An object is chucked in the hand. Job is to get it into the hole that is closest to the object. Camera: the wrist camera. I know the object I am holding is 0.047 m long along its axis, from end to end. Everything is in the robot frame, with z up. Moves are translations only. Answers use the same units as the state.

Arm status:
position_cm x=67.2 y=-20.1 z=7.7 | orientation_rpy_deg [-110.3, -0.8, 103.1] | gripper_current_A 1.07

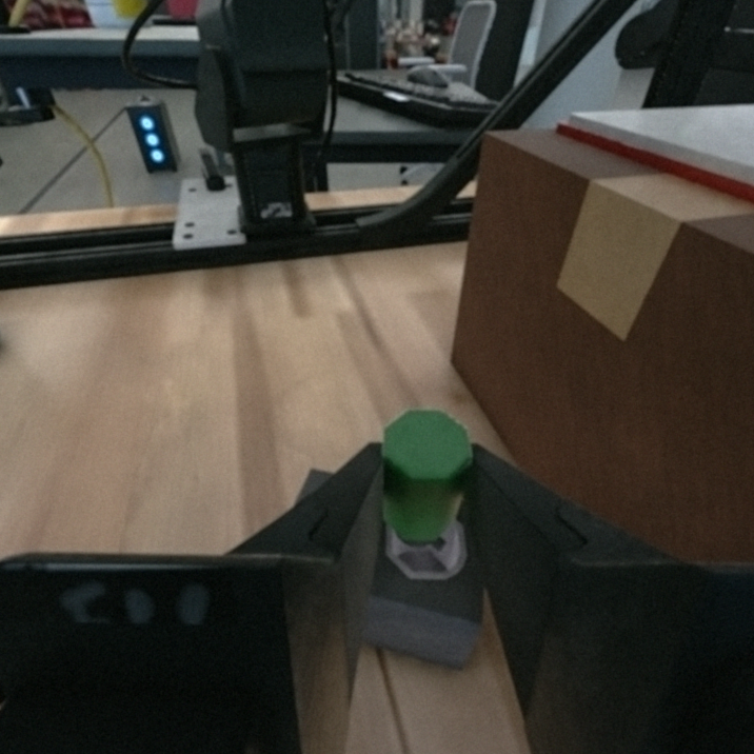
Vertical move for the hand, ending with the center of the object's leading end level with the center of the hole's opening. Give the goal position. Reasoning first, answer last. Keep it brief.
Now at x=67.2 y=-20.1 z=7.7
Move by x=0.0 y=0.0 z=-0.3
x: 67.2 + 0.0 = 67.2
y: -20.1 + 0.0 = -20.1
z: 7.7 - 0.3 = 7.4
Answer: x=67.2 y=-20.1 z=7.4
